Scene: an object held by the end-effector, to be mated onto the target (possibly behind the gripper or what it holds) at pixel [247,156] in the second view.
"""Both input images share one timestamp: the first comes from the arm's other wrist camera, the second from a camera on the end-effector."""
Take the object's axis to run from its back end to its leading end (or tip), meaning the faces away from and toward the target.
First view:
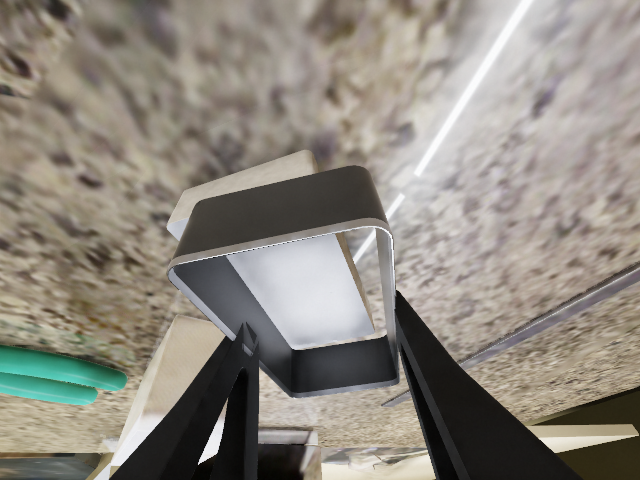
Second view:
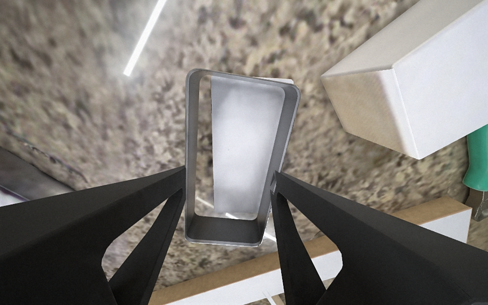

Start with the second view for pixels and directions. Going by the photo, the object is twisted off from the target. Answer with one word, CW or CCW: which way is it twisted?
CW
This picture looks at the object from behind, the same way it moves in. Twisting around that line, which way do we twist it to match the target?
Counterclockwise.
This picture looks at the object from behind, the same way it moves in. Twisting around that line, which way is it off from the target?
Clockwise.
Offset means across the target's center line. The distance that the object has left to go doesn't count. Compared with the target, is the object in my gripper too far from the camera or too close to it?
It's too far from the camera.
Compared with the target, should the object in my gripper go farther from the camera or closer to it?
It should go closer to the camera.
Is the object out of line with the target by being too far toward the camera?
No
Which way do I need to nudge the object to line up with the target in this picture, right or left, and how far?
Right, 10.1 mm
